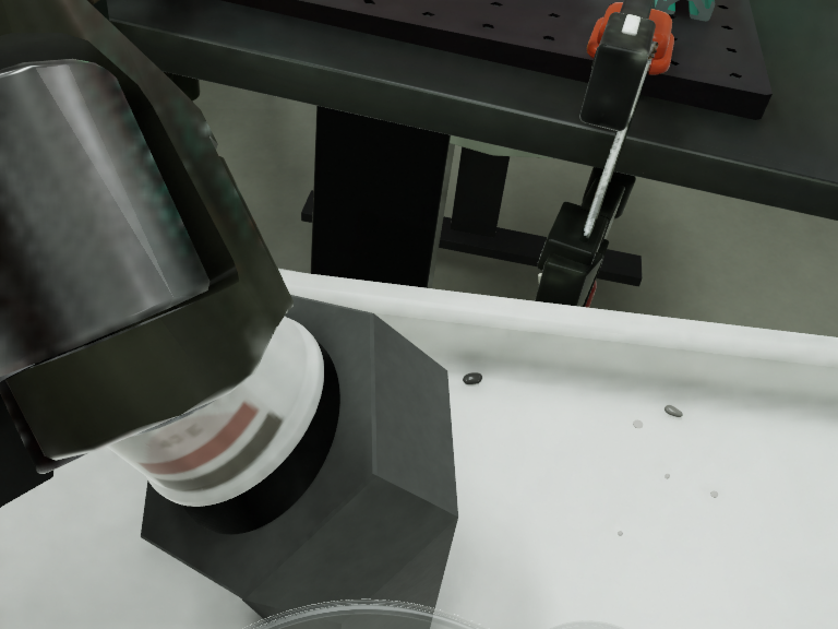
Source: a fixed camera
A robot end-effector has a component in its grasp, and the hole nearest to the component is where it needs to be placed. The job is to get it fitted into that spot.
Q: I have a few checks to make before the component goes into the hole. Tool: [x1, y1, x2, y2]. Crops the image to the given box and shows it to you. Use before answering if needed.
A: [40, 160, 500, 620]
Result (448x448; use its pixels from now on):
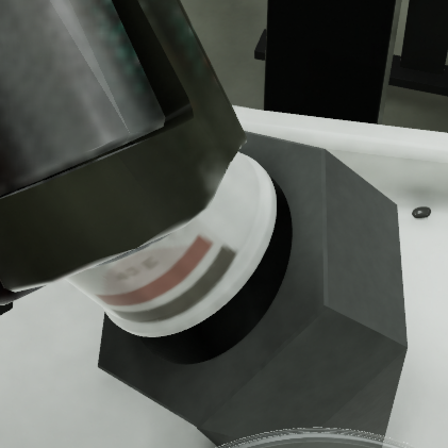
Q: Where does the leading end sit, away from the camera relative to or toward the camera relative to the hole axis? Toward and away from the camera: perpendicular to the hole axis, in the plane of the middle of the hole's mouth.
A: Away
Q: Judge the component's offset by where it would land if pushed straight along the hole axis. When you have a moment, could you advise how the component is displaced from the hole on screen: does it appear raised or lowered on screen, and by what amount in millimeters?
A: Raised, 1.6 mm
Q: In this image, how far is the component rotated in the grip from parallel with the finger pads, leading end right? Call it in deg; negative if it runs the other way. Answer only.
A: 1
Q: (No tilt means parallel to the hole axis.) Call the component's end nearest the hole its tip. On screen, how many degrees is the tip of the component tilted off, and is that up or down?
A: 10°, down
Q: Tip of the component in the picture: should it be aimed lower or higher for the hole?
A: higher
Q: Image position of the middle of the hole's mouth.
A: (207, 259)
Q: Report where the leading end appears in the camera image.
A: (191, 242)
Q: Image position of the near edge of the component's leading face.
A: (256, 273)
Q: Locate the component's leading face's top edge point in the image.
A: (250, 161)
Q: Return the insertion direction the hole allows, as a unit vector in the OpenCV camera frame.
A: [0.51, 0.43, 0.75]
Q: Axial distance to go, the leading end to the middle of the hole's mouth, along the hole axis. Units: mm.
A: 3.9 mm
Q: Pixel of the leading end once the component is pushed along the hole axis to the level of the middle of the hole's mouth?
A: (203, 248)
